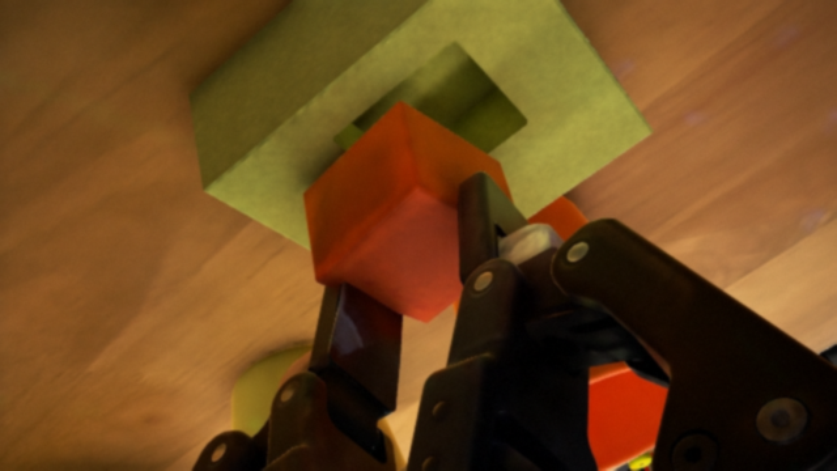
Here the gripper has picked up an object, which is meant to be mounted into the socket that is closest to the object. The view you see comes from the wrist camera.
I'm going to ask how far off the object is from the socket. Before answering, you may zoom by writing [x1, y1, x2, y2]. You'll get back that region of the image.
[110, 0, 570, 460]
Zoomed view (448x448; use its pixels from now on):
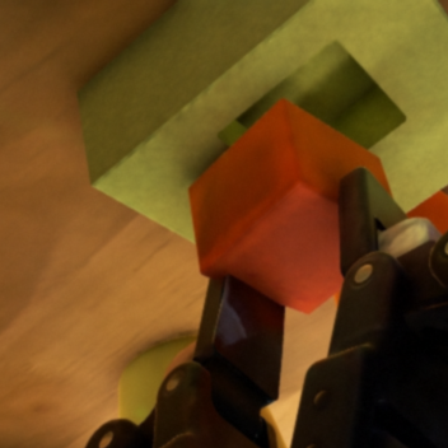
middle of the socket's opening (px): [316, 126]
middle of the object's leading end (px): [285, 172]
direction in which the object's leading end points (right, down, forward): [-0.18, -0.77, 0.62]
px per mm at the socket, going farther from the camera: 2.8
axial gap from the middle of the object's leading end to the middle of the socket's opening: 5 mm
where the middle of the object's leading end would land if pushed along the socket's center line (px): [280, 158]
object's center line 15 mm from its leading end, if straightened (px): [301, 213]
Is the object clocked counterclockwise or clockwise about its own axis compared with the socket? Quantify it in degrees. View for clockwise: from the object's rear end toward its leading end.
10 degrees counterclockwise
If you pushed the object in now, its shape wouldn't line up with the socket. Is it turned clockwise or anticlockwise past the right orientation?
It's turned anticlockwise past it.
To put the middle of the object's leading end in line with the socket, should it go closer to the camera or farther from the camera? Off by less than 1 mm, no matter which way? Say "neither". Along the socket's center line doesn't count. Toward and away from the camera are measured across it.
closer
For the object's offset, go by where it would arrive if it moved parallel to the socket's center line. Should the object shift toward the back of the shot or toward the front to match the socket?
Toward the front
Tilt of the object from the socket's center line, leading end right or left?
right
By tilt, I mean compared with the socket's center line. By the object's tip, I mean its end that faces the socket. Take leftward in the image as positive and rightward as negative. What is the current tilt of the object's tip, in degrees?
-6°
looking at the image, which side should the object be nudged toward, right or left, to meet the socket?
right
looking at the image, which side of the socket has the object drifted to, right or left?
left
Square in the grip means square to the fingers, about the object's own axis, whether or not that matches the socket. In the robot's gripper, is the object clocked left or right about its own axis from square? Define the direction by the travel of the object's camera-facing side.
left
